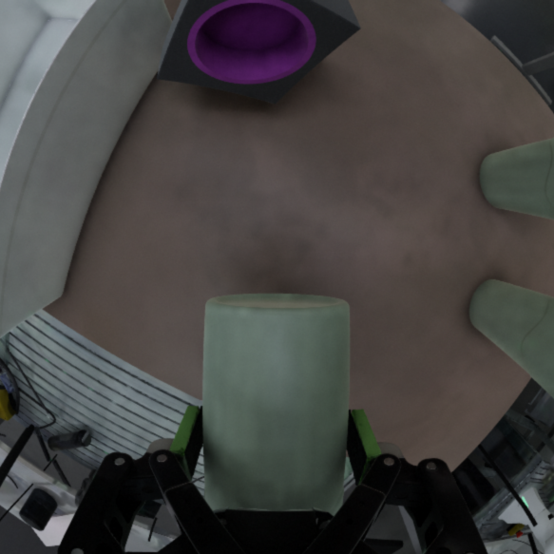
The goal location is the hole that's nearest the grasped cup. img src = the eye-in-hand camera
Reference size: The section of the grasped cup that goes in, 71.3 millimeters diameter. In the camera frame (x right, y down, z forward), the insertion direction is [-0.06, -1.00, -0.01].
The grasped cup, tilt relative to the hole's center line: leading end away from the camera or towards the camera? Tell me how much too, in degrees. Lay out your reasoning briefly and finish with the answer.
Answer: If it were straight, the grasped cup would be seen about 89° from end-on
It's seen about 96° from end-on
Its tail end leans 96 - 89 = 7° away from the camera, so its leading end points towards the camera
Answer: 7 deg towards

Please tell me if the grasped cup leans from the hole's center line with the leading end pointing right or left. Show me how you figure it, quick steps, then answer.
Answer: Leading end at (277, 298)
50 mm back along its center line: (275, 397)
If it were straight, that would be at (283, 401)
The difference has a component of 7.8 px left
At about 2.02 px/mm, that's 7.8 / 2.02 = 3.9 mm
Its tail end leans asin(3.9 / 50) = 4° that way, so its leading end points right
Answer: Right

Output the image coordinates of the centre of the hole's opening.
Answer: (251, 45)

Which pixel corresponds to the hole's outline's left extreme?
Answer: (196, 52)

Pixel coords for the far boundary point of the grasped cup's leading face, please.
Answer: (276, 292)

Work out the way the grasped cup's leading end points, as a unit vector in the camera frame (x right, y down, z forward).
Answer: [0.01, -0.99, -0.13]

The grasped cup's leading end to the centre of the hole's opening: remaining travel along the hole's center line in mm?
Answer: 162.6 mm

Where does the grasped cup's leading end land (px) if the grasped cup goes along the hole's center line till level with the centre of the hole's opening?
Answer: (259, 45)

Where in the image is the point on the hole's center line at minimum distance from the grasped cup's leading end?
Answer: (267, 299)
